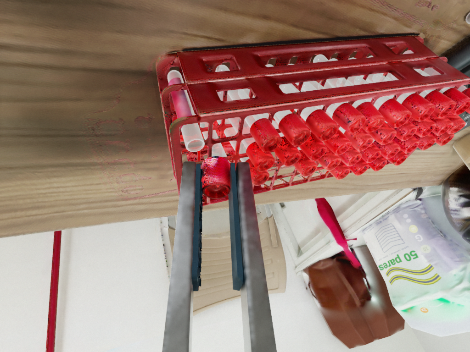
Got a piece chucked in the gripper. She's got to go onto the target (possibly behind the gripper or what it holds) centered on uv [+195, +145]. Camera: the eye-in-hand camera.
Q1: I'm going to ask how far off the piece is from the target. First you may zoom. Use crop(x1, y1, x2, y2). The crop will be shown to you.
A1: crop(140, 90, 260, 210)
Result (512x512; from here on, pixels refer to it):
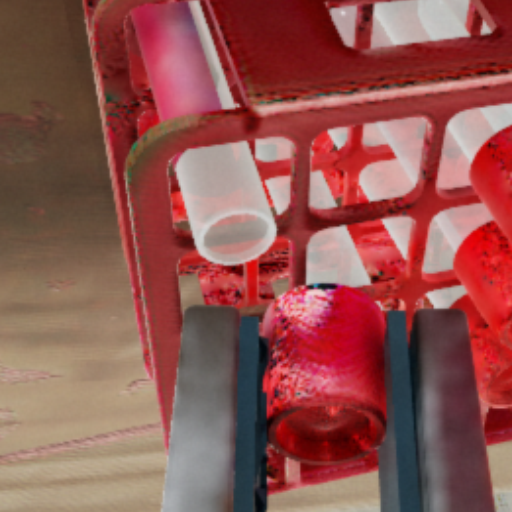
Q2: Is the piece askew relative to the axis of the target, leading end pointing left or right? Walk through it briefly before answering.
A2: Leading end at (324, 321)
10 mm back along its center line: (325, 388)
If it were straight, that would be at (347, 387)
The difference has a component of 20.8 px left
At about 8.74 px/mm, that's 20.8 / 8.74 = 2.4 mm
Its rear end leans asin(2.4 / 10) = 14° that way, so its leading end points right
Answer: right
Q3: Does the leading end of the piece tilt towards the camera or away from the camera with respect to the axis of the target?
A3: away
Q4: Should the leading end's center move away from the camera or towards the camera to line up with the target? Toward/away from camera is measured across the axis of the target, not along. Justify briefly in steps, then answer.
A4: Leading end at (324, 321), target at (237, 238)
Gap along the axis ≈ 24.3 mm
Pushed straight on, it lands at (276, 180)
Its miss has a component of 44.0 px towards the camera
Scale that way ≈ 5.11 px/mm
Offset = 44.0 / 5.11 = 8.6 mm
Answer: away
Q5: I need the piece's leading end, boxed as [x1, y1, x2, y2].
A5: [263, 281, 384, 357]
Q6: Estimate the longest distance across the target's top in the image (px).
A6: 83
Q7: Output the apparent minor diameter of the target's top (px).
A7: 55
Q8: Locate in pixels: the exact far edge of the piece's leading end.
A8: (333, 357)
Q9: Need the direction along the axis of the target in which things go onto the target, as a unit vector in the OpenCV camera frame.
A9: [-0.30, -0.79, 0.54]
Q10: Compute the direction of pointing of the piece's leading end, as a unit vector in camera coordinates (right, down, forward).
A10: [-0.06, -0.80, 0.60]
